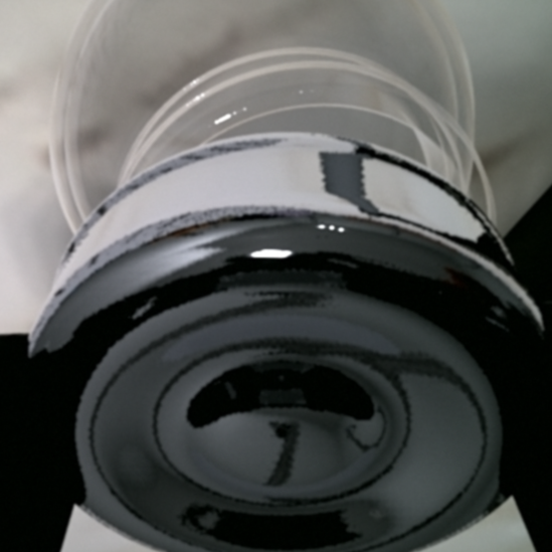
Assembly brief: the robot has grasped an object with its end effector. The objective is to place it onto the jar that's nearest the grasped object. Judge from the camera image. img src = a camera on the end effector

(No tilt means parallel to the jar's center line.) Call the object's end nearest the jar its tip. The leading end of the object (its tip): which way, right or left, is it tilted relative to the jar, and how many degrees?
Right, 7°
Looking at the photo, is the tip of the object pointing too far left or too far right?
It's pointing too far right.
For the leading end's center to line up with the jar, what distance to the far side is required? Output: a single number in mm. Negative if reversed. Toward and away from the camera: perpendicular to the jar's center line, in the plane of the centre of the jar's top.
-3.7
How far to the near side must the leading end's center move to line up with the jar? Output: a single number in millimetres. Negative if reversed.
+3.7
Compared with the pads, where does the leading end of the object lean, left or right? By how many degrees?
Right, 1°
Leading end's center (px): (279, 355)
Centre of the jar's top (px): (305, 289)
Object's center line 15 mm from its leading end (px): (282, 461)
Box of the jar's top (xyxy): [105, 80, 498, 422]
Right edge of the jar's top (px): (502, 234)
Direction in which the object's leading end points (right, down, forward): [0.04, -0.62, 0.78]
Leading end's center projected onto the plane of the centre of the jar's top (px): (272, 323)
